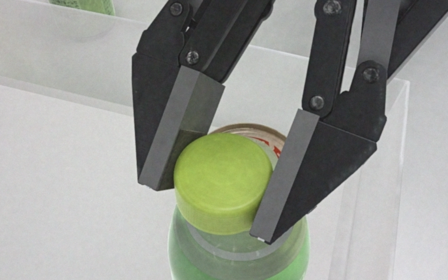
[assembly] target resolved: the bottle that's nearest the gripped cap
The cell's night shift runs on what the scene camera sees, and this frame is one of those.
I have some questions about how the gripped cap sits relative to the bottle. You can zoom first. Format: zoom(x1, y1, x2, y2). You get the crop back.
zoom(100, 20, 360, 280)
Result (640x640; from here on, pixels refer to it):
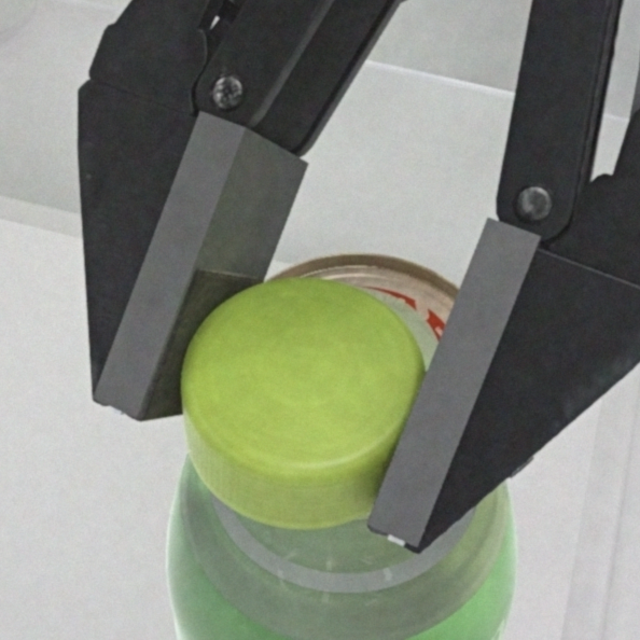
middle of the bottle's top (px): [348, 358]
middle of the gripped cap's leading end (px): [303, 422]
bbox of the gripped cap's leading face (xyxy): [184, 327, 421, 529]
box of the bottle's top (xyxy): [255, 286, 442, 438]
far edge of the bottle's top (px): [348, 285]
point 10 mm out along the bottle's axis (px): [350, 314]
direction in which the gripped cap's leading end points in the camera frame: [-0.01, 0.62, 0.79]
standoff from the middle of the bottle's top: 4.6 mm
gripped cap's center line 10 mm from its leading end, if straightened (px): [302, 377]
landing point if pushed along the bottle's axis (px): [303, 441]
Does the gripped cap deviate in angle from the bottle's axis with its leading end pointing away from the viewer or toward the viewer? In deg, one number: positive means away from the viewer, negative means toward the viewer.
0
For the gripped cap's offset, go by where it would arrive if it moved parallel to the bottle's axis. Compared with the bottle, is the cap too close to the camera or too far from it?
Too close
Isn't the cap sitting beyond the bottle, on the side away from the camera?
No
